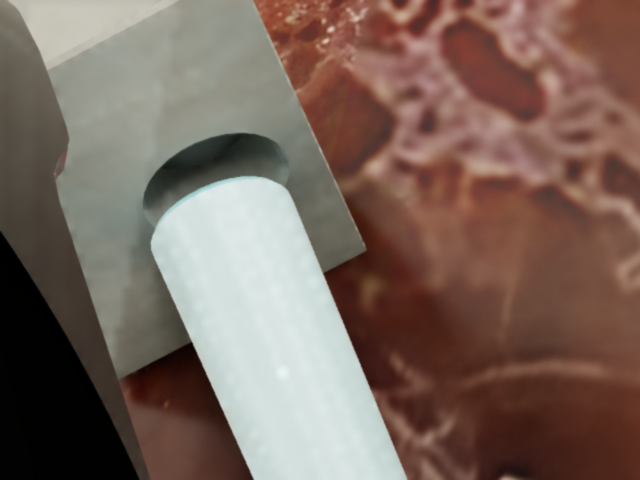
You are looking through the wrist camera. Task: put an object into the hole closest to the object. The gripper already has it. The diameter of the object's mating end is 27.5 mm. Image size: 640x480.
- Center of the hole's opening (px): [218, 189]
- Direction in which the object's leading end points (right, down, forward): [-0.40, -0.81, 0.42]
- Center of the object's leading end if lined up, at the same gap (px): [224, 201]
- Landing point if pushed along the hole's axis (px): [212, 200]

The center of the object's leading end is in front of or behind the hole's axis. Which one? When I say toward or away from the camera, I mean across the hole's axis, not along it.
Behind

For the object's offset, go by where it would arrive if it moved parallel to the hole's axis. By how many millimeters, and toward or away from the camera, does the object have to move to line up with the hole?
2.5 mm toward the camera.
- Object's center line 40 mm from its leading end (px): [300, 405]

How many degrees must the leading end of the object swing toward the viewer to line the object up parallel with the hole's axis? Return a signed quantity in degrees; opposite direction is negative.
-6.0

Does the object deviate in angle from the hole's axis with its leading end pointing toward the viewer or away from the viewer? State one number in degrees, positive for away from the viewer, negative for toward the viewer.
-6.0
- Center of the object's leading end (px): [217, 213]
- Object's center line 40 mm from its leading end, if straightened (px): [296, 398]
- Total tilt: 6.0 degrees
